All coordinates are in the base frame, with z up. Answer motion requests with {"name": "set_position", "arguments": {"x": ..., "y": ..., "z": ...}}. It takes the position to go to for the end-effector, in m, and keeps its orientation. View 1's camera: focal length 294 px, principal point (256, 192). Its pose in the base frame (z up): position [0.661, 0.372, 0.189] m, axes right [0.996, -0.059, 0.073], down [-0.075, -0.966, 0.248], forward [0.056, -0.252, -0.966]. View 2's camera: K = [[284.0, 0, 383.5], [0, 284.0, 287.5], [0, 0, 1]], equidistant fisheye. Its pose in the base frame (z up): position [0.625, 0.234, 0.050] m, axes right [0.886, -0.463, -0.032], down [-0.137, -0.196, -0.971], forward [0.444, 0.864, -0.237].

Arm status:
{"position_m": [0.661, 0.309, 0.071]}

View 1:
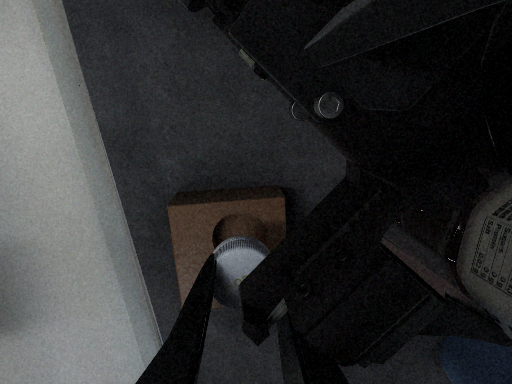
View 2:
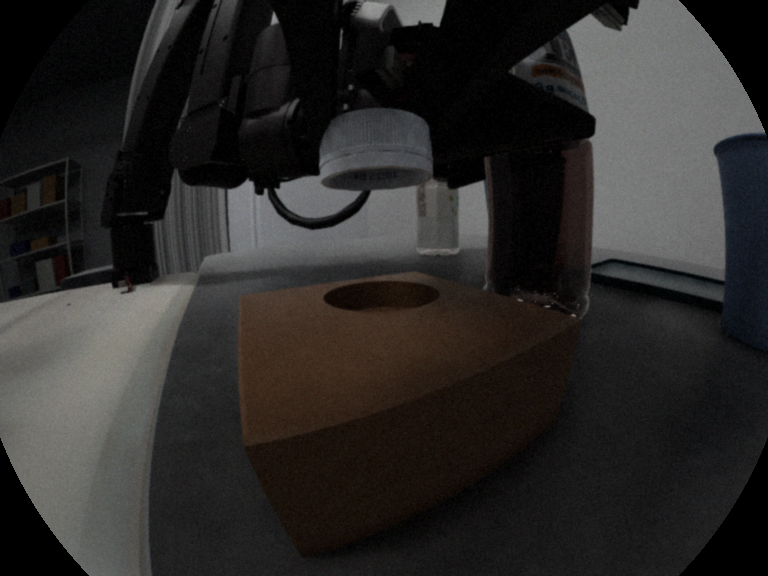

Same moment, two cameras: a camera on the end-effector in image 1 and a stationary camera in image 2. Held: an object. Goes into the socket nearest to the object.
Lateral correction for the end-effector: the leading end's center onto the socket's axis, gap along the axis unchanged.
{"name": "set_position", "arguments": {"x": 0.661, "y": 0.309, "z": 0.071}}
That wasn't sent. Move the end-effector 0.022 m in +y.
{"name": "set_position", "arguments": {"x": 0.661, "y": 0.331, "z": 0.071}}
